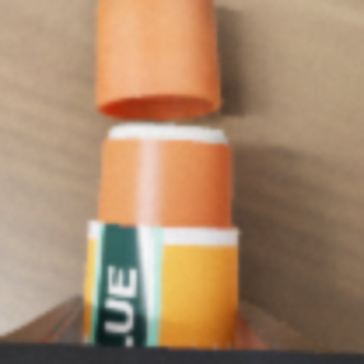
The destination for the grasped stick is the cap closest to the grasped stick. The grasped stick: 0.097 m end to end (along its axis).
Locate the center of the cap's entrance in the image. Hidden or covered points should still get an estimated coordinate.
[158, 108]

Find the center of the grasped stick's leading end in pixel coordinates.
[168, 130]

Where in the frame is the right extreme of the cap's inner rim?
[216, 106]

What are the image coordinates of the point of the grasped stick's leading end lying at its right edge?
[226, 133]

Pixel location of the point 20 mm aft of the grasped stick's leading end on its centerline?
[163, 244]

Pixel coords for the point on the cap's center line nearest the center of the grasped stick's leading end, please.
[160, 145]

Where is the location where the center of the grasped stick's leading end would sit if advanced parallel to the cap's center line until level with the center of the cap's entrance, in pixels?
[166, 90]

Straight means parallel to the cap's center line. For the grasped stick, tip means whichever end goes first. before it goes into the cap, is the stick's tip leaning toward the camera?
yes

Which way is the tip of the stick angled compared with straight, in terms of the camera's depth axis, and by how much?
Toward the camera, 5°

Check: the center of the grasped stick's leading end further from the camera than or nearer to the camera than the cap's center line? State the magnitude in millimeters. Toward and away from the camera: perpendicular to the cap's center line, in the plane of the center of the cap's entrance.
Hard to tell from this view: somewhere between 22.0 mm nearer and 6.0 mm nearer. I'd look again from closer, or from another side.

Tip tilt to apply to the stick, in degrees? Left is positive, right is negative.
+5°

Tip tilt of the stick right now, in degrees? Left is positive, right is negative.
-5°
